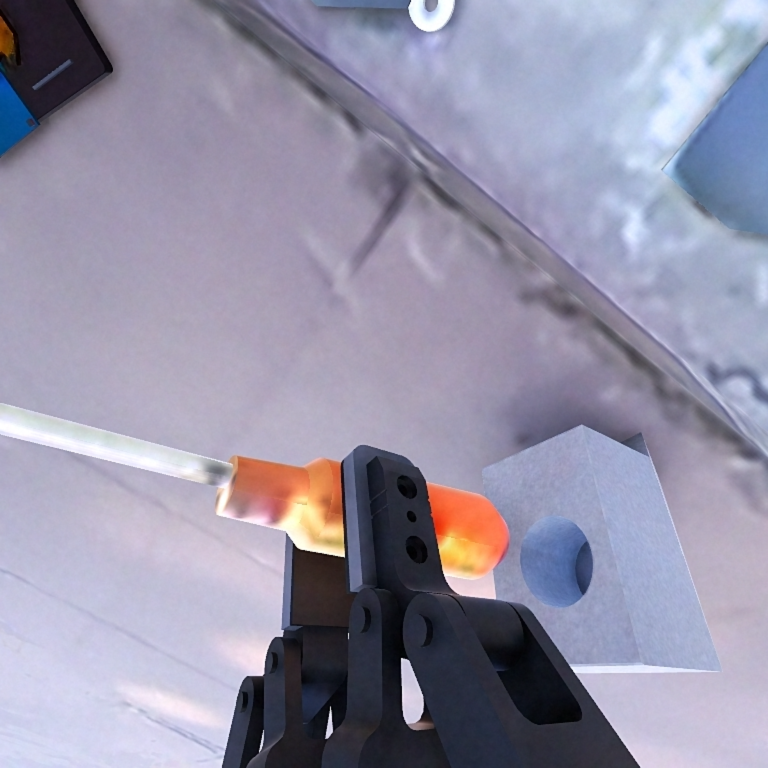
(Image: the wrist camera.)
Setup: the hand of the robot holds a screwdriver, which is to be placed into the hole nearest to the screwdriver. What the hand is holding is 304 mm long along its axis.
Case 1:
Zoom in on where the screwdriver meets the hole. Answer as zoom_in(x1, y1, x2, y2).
zoom_in(240, 308, 700, 768)
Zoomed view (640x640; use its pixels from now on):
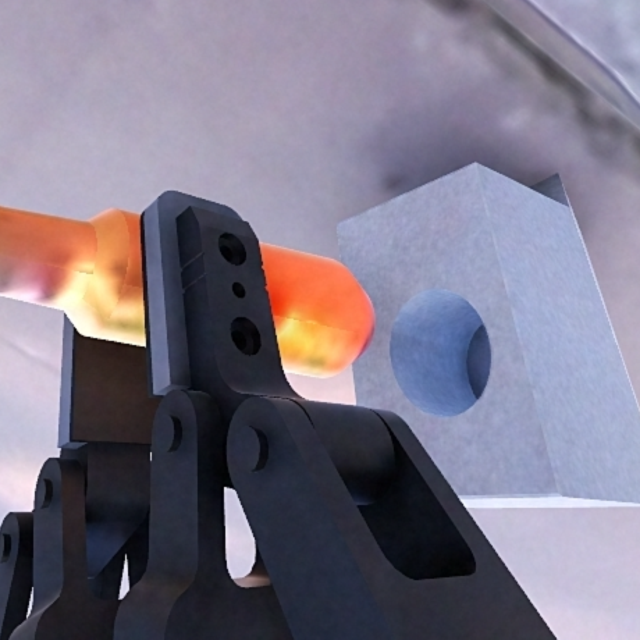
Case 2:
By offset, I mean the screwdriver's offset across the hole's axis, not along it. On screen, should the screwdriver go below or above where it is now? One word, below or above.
below
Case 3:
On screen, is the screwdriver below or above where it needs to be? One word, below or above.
above
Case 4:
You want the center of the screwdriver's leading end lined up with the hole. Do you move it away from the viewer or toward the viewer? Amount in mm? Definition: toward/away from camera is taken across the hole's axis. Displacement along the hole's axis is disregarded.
11.0 mm toward
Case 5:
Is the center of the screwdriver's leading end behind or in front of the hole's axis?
Behind
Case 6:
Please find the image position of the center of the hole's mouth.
[436, 350]
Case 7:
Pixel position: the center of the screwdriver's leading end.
[349, 322]
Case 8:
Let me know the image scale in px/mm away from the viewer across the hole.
3.4
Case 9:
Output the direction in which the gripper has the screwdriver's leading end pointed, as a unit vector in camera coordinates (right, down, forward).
[0.82, 0.32, 0.47]
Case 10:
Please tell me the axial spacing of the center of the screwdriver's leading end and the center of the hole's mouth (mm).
21.3
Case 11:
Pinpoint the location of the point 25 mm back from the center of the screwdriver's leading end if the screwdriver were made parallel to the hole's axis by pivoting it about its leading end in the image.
[275, 303]
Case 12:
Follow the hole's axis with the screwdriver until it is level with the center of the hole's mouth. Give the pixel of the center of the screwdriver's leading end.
[403, 335]
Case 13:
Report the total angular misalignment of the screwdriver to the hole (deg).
1
